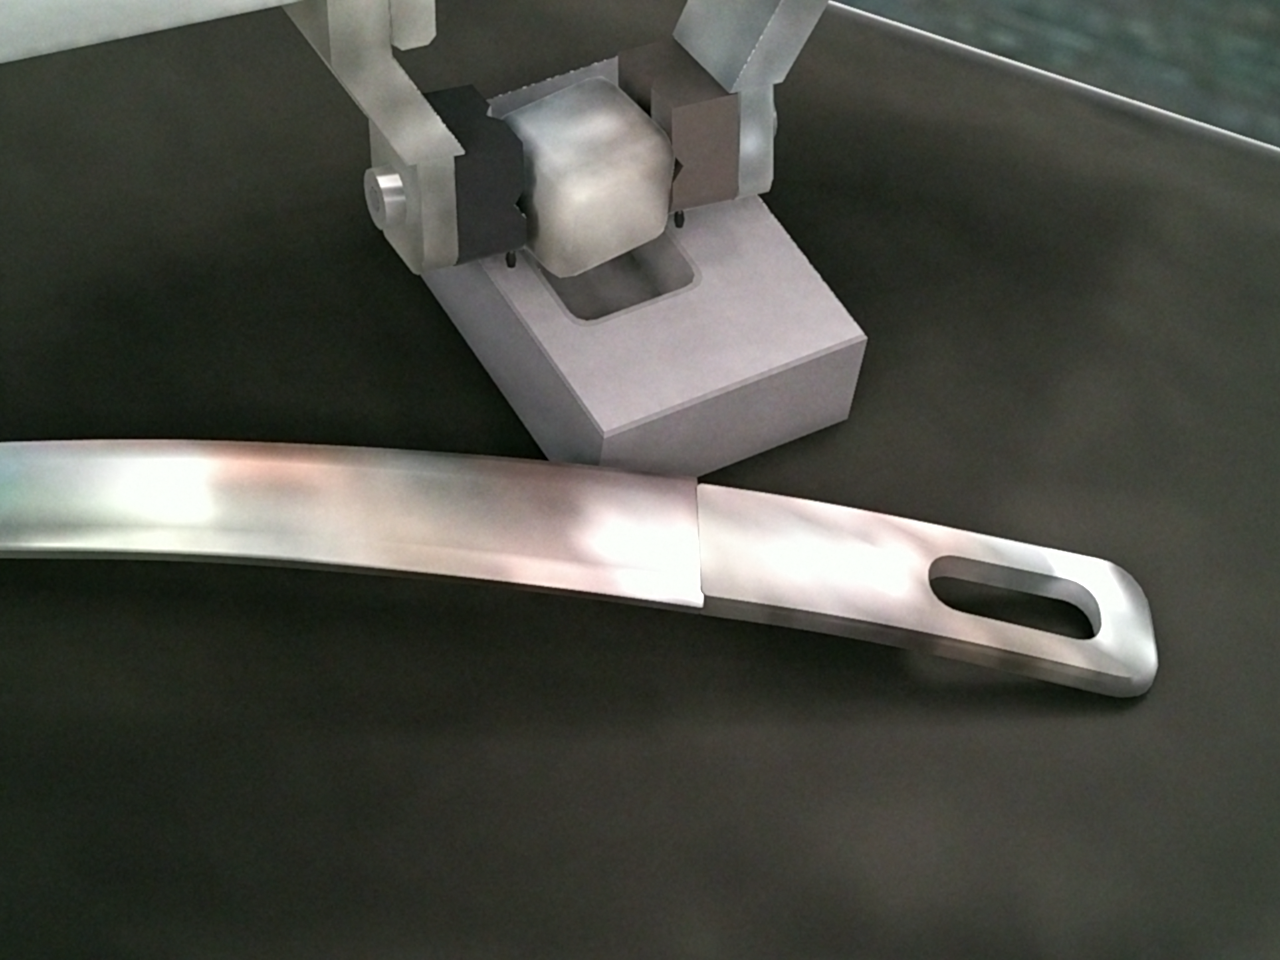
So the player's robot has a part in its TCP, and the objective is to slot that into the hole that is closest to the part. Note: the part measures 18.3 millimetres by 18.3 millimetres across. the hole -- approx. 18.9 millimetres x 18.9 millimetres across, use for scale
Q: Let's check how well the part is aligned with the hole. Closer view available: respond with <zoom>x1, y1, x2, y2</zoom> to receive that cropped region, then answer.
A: <zoom>340, 0, 820, 480</zoom>
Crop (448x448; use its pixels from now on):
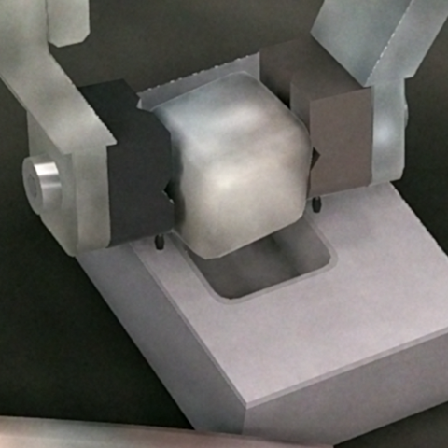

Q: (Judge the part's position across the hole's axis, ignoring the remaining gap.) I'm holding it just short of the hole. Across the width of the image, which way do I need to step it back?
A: To the right.

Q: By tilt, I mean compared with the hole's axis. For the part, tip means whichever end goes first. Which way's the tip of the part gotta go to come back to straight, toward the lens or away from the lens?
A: Away

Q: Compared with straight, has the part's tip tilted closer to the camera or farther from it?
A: Closer to the camera.

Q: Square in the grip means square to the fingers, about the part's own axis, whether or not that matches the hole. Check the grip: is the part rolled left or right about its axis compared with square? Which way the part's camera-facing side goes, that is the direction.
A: Right

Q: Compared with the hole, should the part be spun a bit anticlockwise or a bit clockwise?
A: clockwise

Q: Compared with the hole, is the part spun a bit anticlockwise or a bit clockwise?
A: anticlockwise

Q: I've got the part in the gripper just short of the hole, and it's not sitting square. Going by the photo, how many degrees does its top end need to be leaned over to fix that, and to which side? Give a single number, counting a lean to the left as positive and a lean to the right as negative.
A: -2.1°

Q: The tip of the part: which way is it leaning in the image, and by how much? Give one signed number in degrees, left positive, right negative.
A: -2.1°
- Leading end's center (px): (220, 211)
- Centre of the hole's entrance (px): (247, 237)
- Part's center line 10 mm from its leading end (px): (225, 160)
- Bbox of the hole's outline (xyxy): [157, 172, 337, 304]
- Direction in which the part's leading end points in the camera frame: [-0.09, 0.67, 0.74]

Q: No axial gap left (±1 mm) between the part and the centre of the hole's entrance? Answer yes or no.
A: No
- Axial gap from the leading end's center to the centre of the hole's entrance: 0.4 cm
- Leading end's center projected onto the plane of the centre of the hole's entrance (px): (217, 231)
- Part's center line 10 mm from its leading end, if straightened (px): (227, 163)
